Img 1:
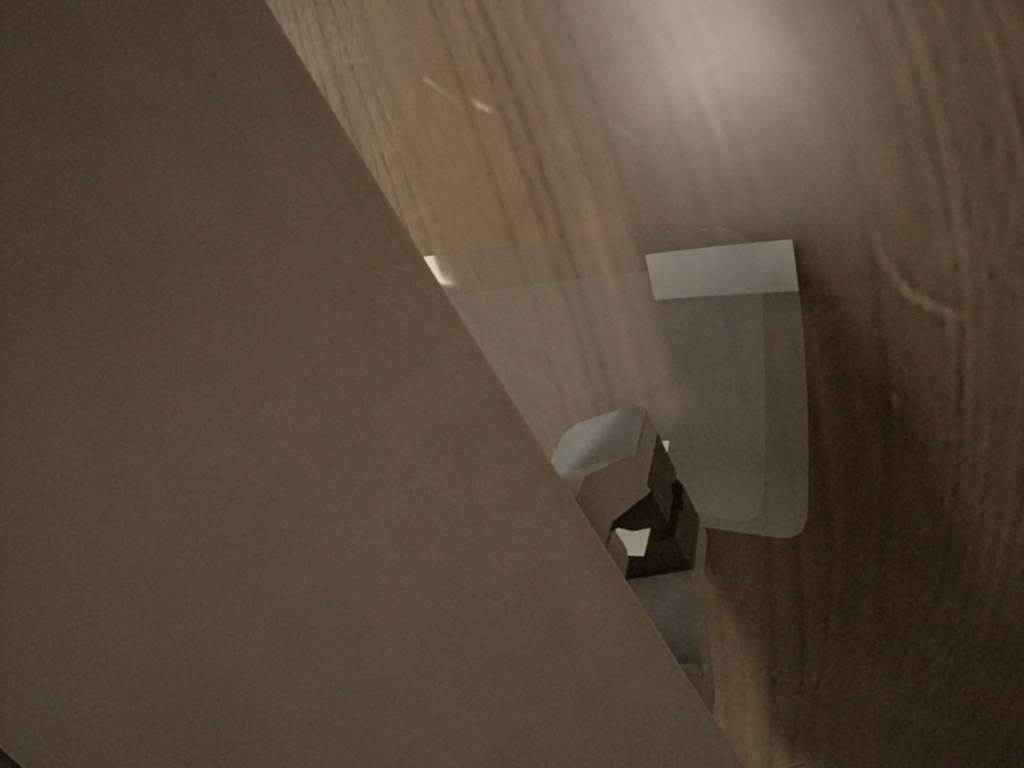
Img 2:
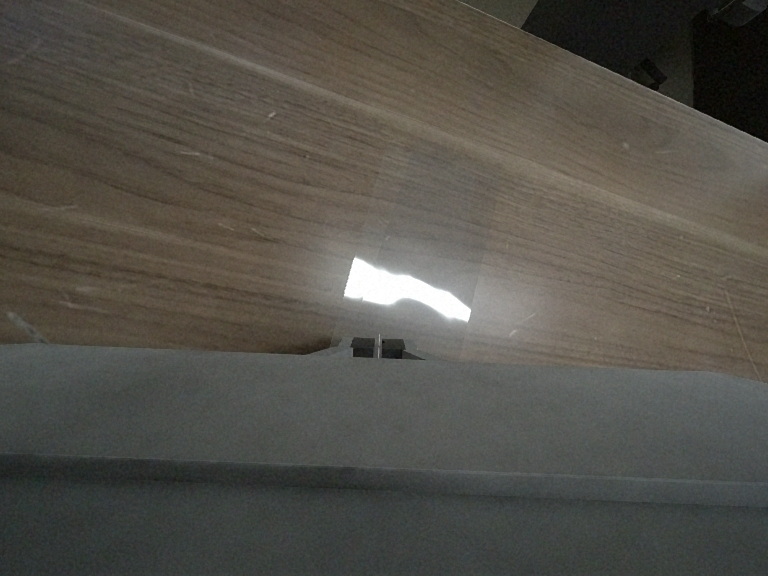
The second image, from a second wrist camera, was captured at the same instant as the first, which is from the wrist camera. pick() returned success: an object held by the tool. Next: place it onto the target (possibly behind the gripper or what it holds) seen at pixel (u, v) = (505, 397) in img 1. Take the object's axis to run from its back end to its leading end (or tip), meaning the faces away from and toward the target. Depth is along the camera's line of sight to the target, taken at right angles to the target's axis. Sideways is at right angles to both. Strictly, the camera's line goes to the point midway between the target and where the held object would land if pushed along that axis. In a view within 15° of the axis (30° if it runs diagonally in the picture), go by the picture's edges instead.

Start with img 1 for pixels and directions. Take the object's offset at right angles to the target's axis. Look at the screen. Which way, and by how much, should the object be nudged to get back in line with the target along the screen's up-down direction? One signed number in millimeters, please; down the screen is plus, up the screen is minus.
+11.9 mm
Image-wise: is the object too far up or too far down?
Too far up
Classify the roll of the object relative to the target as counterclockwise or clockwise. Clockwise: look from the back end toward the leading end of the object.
clockwise
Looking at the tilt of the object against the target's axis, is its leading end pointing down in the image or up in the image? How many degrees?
down, 0.9 degrees
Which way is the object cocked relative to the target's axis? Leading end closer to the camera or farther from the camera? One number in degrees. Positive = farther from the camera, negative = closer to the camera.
-0.8
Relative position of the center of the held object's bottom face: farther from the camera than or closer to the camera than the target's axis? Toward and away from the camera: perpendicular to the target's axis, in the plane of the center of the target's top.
farther
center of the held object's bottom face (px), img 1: (470, 365)
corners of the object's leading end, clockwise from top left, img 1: (306, 276), (756, 226), (762, 524), (351, 426)
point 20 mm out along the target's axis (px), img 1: (453, 431)
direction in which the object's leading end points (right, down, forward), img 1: [0.63, -0.38, 0.68]
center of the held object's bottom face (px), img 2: (429, 267)
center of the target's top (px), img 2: (408, 274)
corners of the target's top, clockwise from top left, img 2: (386, 139), (481, 175), (433, 428), (312, 405)
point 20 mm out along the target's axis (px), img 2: (421, 266)
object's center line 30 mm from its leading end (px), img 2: (455, 251)
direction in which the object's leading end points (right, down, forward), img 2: [-0.21, 0.15, 0.96]
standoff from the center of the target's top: 2.6 mm
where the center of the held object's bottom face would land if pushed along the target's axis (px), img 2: (427, 268)
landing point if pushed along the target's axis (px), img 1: (476, 362)
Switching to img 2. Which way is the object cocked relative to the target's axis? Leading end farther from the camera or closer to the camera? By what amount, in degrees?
closer, 1.1 degrees
